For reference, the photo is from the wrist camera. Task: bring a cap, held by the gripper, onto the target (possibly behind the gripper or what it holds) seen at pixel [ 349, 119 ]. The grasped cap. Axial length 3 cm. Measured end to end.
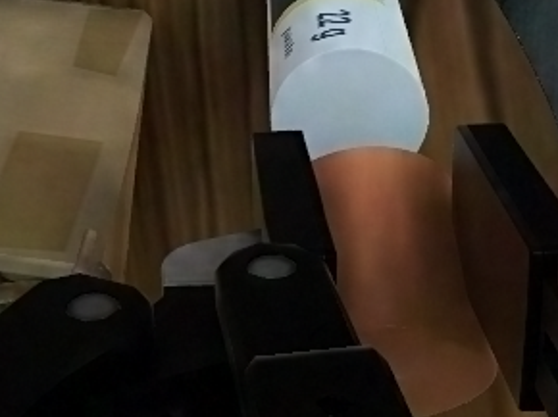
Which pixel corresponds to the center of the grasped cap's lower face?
(362, 204)

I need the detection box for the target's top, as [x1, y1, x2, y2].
[271, 49, 429, 187]

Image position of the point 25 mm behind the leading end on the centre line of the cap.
(386, 350)

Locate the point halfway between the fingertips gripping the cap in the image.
(375, 191)

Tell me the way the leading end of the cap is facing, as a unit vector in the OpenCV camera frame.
[-0.03, -0.71, 0.71]

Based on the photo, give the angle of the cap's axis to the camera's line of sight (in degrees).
54°

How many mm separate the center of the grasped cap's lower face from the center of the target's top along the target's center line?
27 mm

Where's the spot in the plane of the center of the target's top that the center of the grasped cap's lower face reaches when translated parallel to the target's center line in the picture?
(349, 121)

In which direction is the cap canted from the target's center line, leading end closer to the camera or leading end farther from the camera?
Closer

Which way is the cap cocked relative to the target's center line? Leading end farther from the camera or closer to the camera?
Closer

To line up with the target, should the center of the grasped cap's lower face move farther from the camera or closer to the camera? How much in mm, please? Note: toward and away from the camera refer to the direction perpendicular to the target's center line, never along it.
0 mm

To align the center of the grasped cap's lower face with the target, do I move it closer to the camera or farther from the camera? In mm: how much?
0 mm

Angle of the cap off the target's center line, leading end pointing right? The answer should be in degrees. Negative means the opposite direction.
-1
